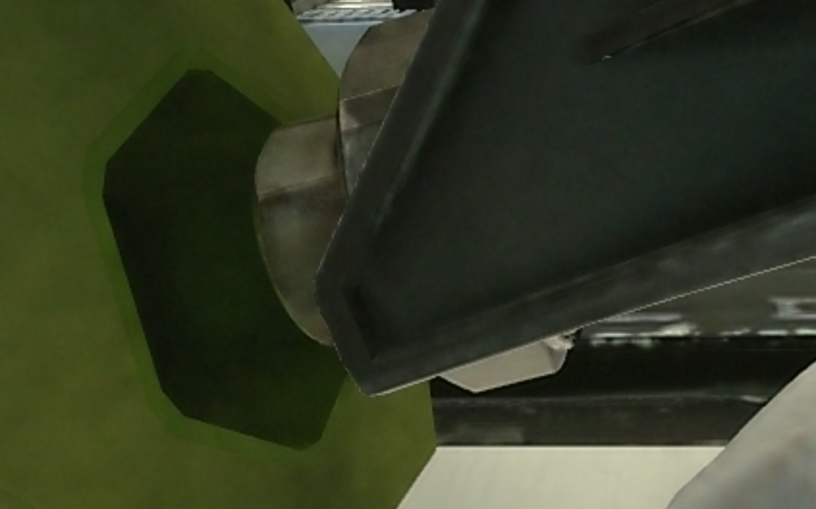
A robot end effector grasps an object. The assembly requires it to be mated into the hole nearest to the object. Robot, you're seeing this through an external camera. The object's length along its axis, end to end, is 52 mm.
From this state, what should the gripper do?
Swing the object's back end 8 degrees toward the viewer, pivoting on its leading end. Move the object 4 mm toward the viewer. Then push it straight in.
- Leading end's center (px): (307, 243)
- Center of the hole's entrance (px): (256, 260)
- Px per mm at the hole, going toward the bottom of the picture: 8.7
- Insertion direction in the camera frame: [-0.95, 0.22, 0.23]
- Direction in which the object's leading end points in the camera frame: [-0.96, 0.25, 0.10]
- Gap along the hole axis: 5 mm
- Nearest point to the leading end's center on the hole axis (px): (290, 252)
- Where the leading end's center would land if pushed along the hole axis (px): (273, 251)
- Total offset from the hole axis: 4 mm
